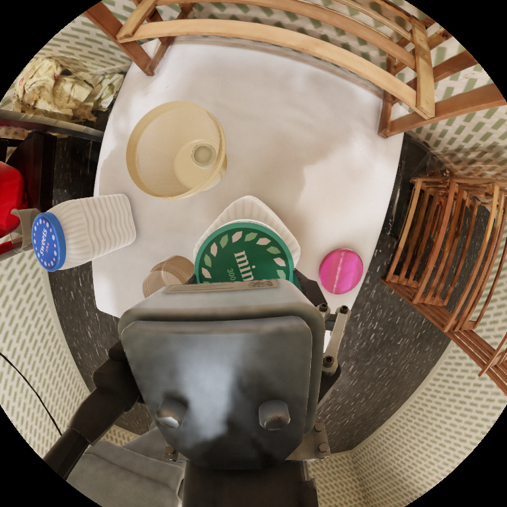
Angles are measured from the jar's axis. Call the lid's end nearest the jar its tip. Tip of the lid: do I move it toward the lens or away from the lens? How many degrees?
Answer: Toward the lens, 5°
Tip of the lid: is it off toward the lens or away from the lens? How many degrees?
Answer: Away from the lens, 5°
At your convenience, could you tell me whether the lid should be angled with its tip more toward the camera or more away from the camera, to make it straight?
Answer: Toward
